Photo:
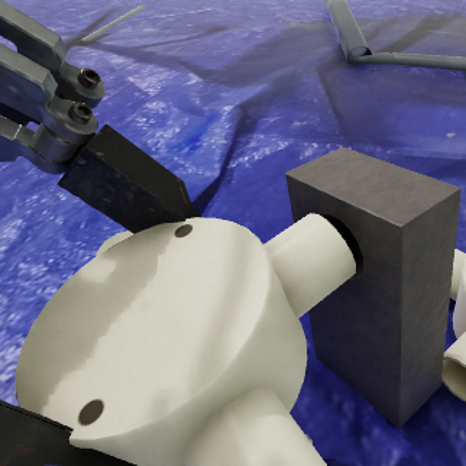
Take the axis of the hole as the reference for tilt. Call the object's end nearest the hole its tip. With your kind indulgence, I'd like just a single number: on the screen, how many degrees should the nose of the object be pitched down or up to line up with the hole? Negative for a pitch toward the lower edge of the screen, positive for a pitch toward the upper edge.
-5.0°
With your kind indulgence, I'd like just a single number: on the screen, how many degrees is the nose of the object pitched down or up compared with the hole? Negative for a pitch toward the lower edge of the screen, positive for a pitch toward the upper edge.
+5.0°
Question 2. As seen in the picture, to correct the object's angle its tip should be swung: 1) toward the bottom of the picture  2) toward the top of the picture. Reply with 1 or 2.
1
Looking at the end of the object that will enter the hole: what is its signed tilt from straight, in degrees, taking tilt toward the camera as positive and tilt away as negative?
13.1°
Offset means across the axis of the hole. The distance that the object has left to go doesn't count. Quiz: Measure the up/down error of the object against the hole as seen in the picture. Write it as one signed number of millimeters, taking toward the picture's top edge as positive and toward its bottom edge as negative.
+1.9 mm
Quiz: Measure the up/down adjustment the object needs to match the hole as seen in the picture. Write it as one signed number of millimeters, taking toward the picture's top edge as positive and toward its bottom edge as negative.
-1.9 mm
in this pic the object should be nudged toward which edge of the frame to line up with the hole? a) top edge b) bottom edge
b
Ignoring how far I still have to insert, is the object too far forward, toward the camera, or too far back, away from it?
It's too far forward.
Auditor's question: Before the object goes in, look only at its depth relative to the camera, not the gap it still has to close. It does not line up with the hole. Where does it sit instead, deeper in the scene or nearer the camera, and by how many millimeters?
Nearer the camera, 6.6 mm
